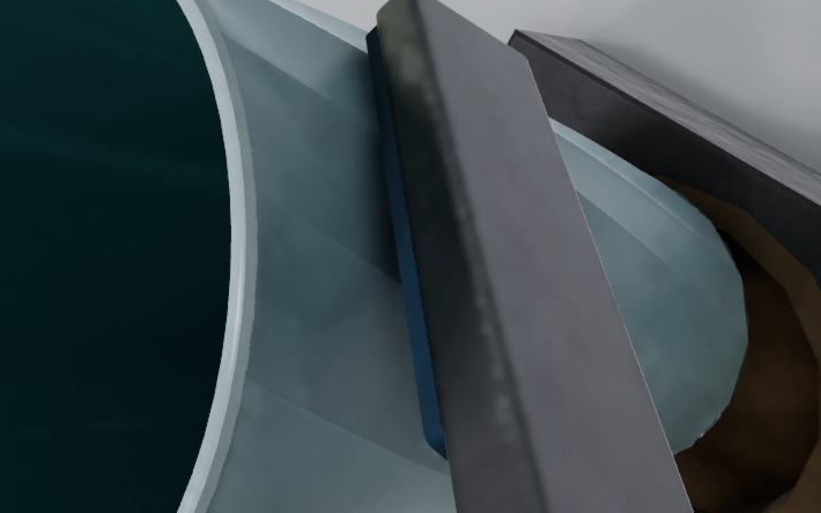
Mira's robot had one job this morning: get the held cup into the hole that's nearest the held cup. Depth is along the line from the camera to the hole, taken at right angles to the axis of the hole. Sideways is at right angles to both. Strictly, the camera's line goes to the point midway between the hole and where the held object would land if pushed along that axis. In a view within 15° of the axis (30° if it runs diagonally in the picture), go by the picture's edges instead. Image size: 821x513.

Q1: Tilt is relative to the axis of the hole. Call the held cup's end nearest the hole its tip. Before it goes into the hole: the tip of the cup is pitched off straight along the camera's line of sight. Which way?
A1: Toward the lens
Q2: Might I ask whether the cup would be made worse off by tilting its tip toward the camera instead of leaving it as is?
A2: Yes
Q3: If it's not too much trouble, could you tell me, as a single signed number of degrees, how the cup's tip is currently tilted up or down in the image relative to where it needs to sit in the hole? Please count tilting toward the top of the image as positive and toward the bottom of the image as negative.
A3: -11°
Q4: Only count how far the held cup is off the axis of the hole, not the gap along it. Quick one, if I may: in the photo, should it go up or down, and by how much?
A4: Down, 11.9 mm
